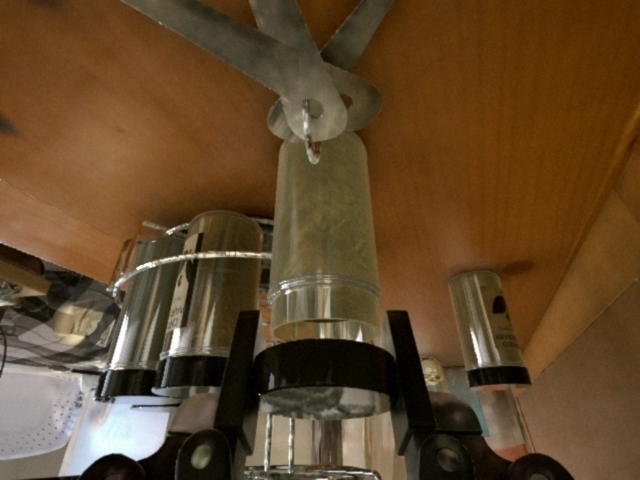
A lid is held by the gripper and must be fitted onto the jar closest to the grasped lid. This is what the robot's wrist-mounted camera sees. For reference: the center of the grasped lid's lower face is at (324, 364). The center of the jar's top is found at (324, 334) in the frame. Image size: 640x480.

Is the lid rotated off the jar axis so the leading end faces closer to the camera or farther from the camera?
farther
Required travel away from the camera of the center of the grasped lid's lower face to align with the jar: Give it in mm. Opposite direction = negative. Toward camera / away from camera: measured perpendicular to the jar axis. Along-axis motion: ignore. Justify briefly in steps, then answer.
Leading end at (324, 364), jar at (324, 334)
Gap along the axis ≈ 12.2 mm
Pushed straight on, it lands at (323, 327)
Its miss has a component of 7.3 px closer to the camera
Scale that way ≈ 0.75 px/mm
Offset = 7.3 / 0.75 = 9.7 mm
=> 9.7
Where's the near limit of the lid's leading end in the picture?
(324, 337)
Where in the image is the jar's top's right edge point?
(380, 333)
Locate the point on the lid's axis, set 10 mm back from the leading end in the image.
(324, 397)
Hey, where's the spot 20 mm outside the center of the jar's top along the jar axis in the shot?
(325, 394)
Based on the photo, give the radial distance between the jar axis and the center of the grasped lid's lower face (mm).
9.7 mm
